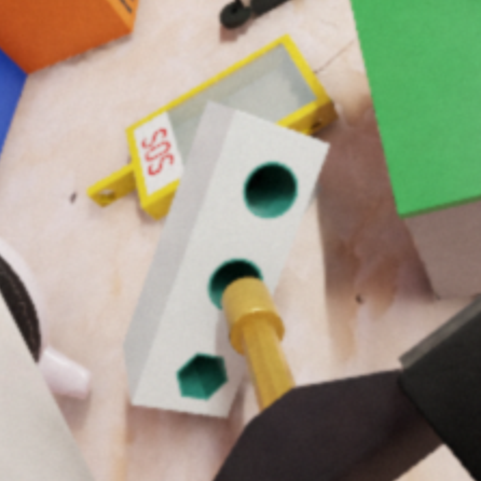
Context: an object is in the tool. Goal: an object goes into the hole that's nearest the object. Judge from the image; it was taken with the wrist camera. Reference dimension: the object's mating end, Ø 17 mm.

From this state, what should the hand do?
Tilt the object's tail end 7° right and 5° toward the top of the picture, pivoting on its leading end. Move the object 0.16 cm toward the bottom of the picture. Then slide it straight in.
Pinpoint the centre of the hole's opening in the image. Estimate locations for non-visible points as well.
[235, 285]
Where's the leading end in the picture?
[245, 297]
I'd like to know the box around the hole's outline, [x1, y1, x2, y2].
[210, 260, 260, 309]
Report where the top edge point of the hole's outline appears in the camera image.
[235, 261]
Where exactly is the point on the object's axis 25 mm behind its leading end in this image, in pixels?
[259, 340]
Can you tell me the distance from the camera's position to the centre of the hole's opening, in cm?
19.8 cm
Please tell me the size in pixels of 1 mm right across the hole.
2.7
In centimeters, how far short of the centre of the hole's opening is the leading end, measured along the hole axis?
1.36 cm
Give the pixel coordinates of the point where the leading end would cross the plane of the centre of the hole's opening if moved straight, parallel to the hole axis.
[234, 281]
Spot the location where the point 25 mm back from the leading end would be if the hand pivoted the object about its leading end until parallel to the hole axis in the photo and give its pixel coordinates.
[269, 332]
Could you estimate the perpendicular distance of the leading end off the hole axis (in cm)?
0.17
